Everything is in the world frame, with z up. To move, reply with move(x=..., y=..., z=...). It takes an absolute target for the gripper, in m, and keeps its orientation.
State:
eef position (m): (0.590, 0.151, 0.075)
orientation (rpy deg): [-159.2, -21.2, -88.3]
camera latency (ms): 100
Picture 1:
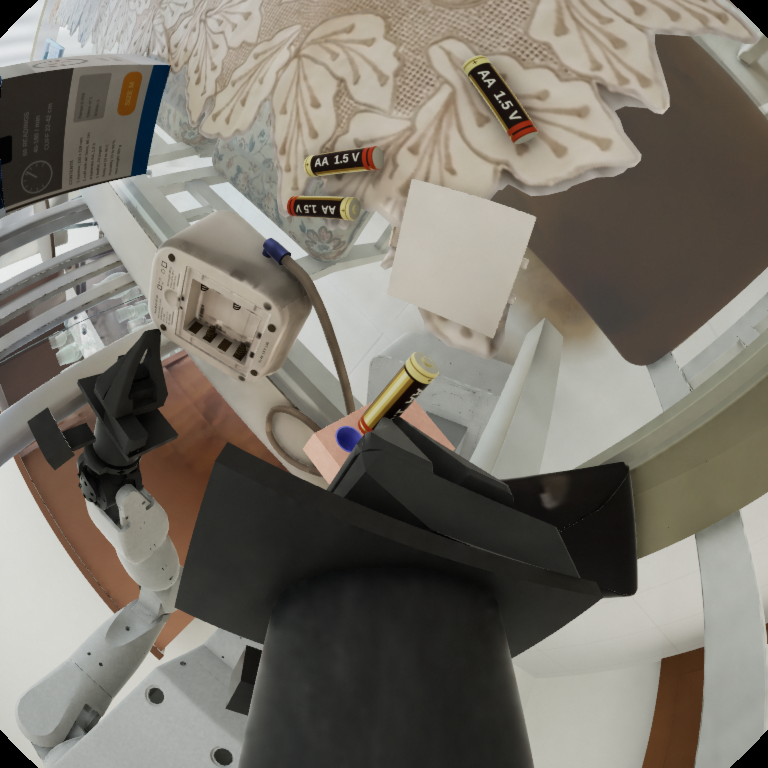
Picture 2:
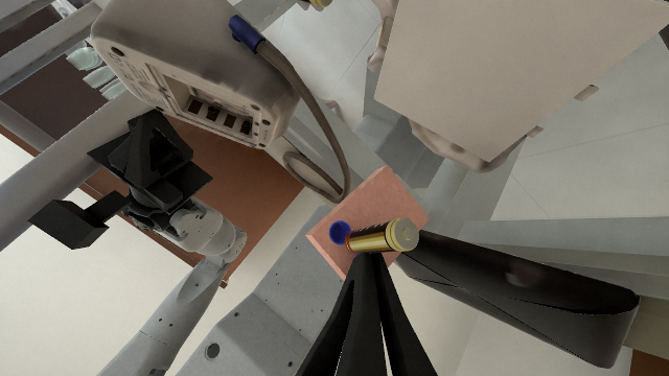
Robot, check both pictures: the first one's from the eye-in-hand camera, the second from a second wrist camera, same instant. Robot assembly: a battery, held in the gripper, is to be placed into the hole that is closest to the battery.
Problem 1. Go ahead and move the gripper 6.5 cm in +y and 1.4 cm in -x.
move(x=0.576, y=0.216, z=0.075)
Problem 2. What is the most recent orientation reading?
[-159.2, -21.2, -88.3]
